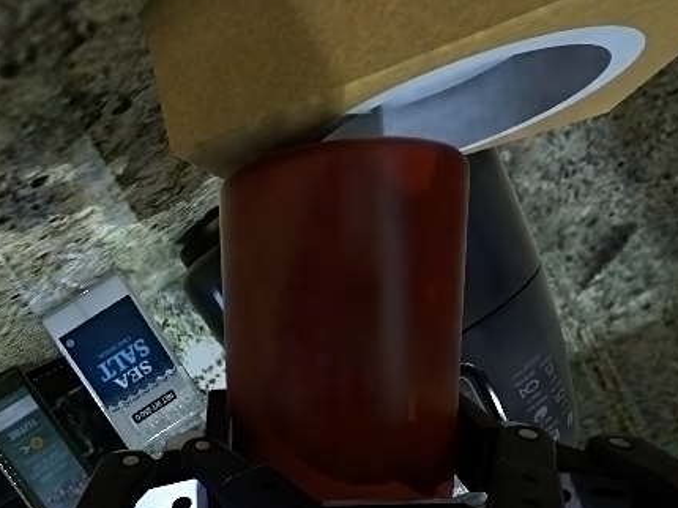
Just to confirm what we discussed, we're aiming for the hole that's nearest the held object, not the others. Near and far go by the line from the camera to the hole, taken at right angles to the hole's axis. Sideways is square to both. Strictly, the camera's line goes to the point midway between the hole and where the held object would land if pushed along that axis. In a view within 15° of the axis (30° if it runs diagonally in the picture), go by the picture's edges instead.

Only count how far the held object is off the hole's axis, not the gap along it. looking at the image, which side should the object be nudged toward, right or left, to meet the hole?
right
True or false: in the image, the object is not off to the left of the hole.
False
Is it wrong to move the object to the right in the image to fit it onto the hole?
No
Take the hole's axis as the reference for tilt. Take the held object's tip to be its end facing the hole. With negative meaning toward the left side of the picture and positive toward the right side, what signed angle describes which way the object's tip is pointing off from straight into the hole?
+9°
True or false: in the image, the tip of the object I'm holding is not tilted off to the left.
True
